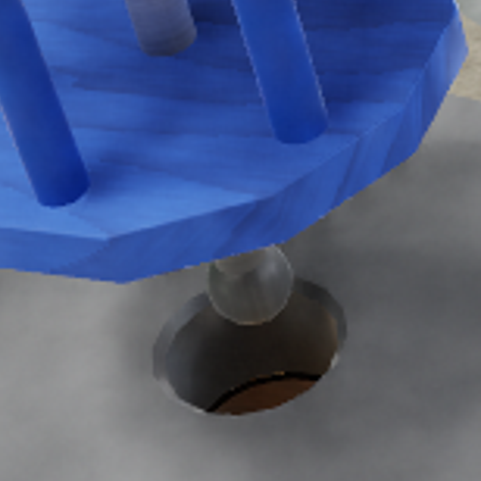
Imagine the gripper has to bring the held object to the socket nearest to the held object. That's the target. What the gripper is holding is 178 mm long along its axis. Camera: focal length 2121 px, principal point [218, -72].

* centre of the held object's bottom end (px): [259, 312]
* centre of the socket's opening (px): [248, 343]
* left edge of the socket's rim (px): [159, 369]
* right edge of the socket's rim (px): [338, 317]
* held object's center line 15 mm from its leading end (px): [218, 190]
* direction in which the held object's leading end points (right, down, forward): [0.25, 0.82, 0.51]
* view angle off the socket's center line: 49 deg
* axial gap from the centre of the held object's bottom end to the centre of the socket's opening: 2.5 mm
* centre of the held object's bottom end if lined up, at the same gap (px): [243, 323]
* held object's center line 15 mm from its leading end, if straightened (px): [224, 187]
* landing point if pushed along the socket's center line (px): [265, 332]
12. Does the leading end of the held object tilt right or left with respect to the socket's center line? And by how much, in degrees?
2 deg right
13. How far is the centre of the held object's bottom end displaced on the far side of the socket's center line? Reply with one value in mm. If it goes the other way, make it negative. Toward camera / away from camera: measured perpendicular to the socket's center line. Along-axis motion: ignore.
0.8
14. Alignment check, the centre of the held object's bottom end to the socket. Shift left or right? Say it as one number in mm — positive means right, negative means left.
-1.8
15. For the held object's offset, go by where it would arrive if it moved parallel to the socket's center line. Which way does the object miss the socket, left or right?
right
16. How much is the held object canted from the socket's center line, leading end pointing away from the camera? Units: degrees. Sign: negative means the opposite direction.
0
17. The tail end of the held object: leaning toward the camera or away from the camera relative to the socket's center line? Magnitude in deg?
0 deg
